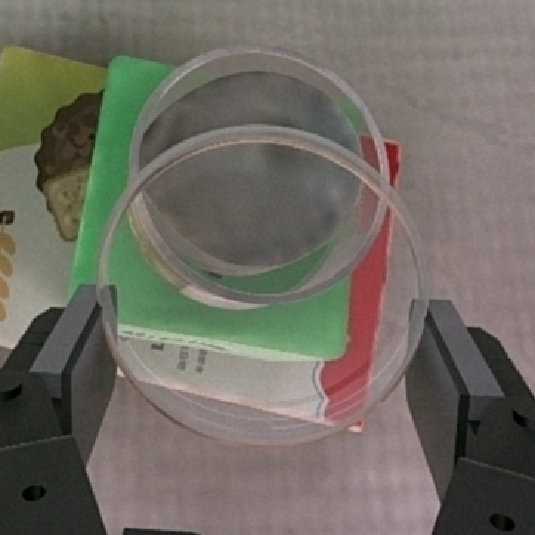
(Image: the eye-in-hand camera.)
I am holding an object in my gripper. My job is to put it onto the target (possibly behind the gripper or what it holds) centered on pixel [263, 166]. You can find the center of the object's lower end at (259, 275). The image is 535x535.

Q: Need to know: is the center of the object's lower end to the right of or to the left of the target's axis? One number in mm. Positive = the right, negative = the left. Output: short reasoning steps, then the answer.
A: Leading end at (259, 275), target at (263, 166)
Gap along the axis ≈ 13.1 mm
Pushed straight on, it lands at (246, 282)
Its miss has a component of 19.4 px to the left
Scale that way ≈ 4.55 px/mm
Offset = 19.4 / 4.55 = 4.3 mm
Answer: -4.3
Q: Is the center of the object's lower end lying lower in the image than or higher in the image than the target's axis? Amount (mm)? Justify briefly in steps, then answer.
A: Leading end at (259, 275), target at (263, 166)
Gap along the axis ≈ 13.1 mm
Pushed straight on, it lands at (246, 282)
Its miss has a component of 116.2 px toward the bottom of the picture
Scale that way ≈ 4.63 px/mm
Offset = 116.2 / 4.63 = 25.1 mm
Answer: Lower, 25.1 mm
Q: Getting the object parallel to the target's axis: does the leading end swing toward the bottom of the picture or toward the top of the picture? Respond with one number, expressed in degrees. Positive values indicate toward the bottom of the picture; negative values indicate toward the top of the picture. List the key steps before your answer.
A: Leading end at (259, 275)
10 mm back along its center line: (261, 254)
If it were straight, that would be at (271, 270)
The difference has a component of 15.8 px toward the top of the picture
At about 5.53 px/mm, that's 15.8 / 5.53 = 2.9 mm
Its top leans asin(2.9 / 10) = 17° that way, so its leading end points toward the bottom of the picture
Answer: -17
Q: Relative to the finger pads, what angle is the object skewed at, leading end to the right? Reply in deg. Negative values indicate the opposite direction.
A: -1
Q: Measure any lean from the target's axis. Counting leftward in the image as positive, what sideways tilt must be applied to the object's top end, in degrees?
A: -10°
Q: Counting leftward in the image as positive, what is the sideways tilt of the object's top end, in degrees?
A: 10°
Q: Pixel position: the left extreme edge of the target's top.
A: (127, 162)
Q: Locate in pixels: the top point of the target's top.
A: (260, 42)
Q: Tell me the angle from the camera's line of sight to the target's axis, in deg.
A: 19°
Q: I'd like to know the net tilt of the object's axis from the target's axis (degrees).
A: 19°
